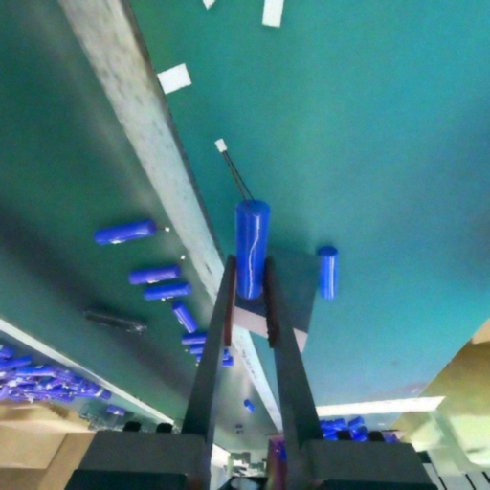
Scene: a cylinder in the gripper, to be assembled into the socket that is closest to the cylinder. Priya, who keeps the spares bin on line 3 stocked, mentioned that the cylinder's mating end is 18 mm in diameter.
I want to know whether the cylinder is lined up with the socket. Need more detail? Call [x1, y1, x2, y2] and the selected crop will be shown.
[200, 210, 330, 340]
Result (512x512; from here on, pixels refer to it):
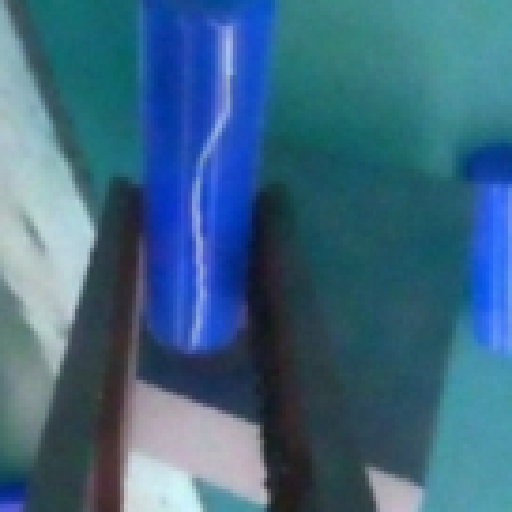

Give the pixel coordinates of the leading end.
[193, 316]

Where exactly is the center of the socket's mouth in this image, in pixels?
[206, 328]

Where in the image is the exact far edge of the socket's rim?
[204, 288]

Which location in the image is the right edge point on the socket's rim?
[259, 326]

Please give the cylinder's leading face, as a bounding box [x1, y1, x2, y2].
[145, 280, 241, 356]

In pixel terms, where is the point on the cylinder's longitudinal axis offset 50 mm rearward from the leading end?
[201, 91]

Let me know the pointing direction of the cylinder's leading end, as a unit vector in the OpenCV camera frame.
[-0.01, 0.80, 0.60]

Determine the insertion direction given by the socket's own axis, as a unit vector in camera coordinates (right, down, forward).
[0.05, 0.81, 0.58]

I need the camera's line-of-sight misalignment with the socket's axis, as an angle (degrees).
40 degrees

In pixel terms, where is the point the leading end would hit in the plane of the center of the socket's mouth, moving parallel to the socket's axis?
[193, 328]

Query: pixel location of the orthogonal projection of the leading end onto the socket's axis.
[206, 316]

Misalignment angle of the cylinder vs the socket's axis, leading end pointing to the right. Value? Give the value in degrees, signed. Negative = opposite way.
-3

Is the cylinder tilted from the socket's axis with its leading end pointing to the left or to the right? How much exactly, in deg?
left, 3 degrees

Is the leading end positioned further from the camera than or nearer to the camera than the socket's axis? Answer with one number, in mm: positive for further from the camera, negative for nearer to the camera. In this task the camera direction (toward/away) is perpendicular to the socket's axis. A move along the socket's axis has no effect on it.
0.1

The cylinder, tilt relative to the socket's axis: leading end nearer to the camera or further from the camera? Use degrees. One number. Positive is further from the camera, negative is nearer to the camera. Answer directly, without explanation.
1
